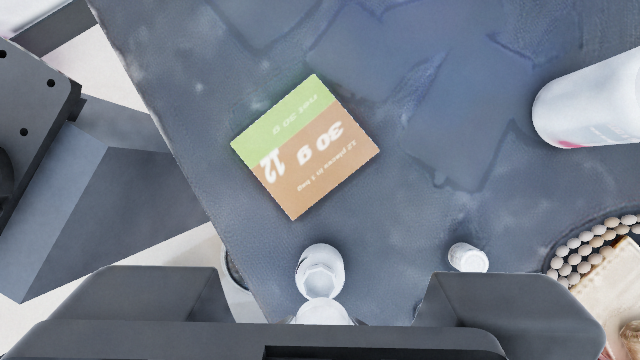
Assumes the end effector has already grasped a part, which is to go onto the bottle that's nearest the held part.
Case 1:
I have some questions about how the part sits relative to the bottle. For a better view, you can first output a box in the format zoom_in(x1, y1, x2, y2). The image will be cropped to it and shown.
zoom_in(240, 220, 380, 360)
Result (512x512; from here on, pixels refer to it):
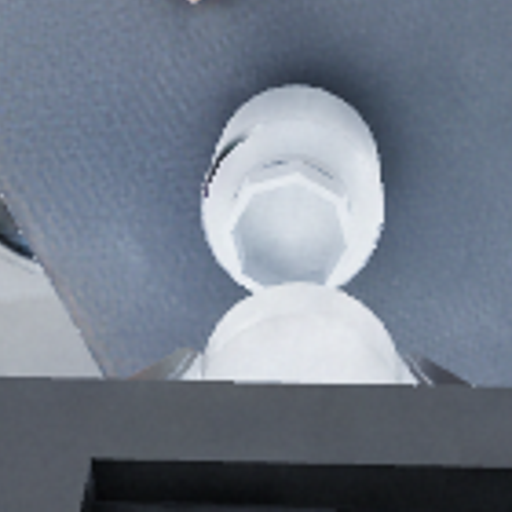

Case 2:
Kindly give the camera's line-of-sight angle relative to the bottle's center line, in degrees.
20

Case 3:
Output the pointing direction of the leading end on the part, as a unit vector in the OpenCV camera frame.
[0.02, 0.01, 1.00]

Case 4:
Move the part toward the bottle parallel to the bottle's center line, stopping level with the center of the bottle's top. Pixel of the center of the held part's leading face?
[304, 281]

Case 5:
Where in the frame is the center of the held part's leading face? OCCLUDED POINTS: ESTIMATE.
[300, 380]

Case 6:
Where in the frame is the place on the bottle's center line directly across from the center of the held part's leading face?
[282, 330]

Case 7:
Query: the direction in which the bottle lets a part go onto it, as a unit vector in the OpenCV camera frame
[0.02, -0.03, 1.00]

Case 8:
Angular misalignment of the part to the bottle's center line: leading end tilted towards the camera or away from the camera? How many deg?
2 deg away

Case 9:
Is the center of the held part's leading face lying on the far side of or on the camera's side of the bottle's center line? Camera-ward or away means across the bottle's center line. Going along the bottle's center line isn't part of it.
Far side

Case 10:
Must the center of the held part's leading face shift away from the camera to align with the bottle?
No

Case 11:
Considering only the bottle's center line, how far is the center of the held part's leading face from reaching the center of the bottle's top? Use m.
0.0328 m

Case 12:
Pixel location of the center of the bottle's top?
[289, 239]
